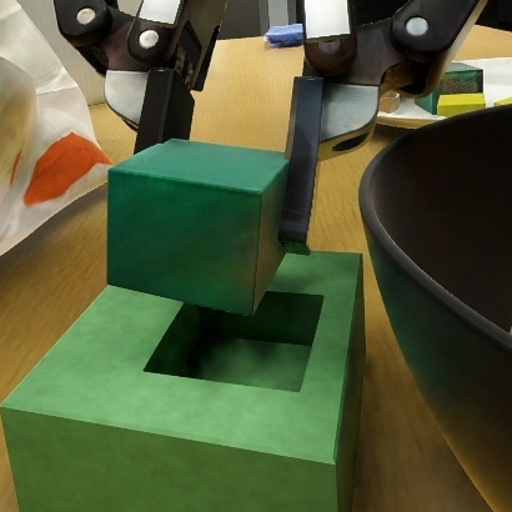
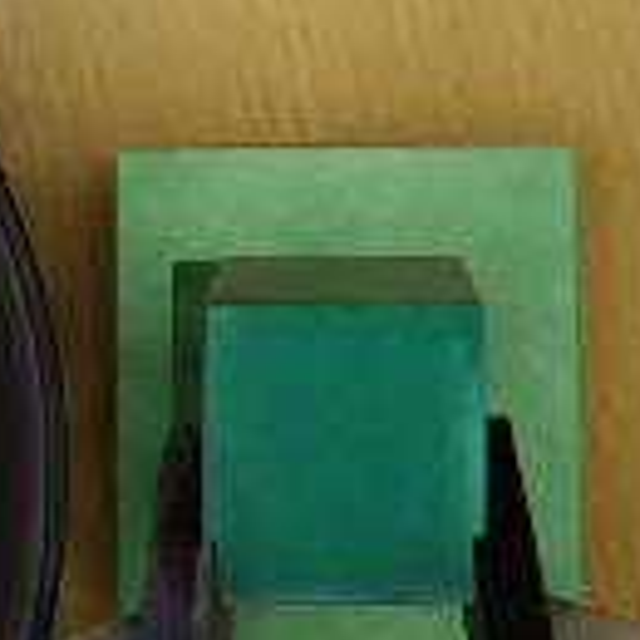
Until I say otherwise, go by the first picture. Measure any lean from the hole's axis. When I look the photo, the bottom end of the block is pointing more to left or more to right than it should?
left
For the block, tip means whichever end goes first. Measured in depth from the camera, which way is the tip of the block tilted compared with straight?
Toward the camera
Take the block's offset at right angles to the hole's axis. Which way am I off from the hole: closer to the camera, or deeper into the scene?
Closer to the camera.
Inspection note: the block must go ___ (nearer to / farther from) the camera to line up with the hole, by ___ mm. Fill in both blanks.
Farther from, 1.6 mm
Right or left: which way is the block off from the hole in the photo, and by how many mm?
Left, 6.9 mm
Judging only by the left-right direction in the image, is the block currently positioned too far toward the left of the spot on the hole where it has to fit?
Yes
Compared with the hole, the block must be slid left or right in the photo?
Right
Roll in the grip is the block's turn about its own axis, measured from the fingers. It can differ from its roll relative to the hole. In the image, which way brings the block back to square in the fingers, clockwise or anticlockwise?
anticlockwise
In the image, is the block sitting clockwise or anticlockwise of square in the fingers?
clockwise
